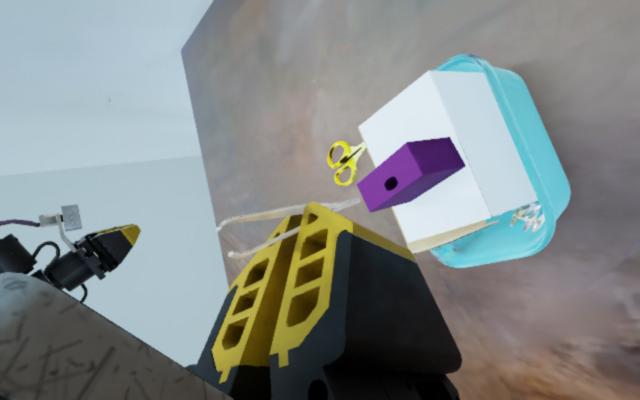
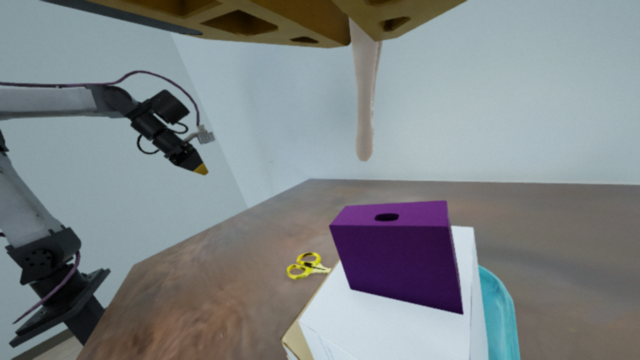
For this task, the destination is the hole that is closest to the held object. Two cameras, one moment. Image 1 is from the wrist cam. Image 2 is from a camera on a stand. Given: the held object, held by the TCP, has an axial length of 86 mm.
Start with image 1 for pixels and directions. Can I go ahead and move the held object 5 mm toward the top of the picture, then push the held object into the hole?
No. Swing the held object's back end 20° away from the viewer, pivoting on its leading end. Then make that move, and slide it straight in.
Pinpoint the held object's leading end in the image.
[357, 200]
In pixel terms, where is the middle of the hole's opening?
[391, 183]
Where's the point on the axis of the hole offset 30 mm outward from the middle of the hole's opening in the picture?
[349, 192]
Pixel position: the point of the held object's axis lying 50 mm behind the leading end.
[296, 219]
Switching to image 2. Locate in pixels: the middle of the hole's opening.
[386, 217]
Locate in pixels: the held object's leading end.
[364, 159]
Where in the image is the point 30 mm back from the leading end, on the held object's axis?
[366, 62]
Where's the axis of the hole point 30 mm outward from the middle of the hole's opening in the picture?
[368, 146]
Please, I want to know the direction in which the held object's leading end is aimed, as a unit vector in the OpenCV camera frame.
[0.09, 0.86, 0.50]
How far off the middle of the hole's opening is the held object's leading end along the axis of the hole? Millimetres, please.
26 mm
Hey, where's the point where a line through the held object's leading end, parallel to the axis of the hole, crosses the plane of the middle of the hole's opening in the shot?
[381, 223]
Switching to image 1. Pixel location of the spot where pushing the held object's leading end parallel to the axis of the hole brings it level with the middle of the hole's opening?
[393, 192]
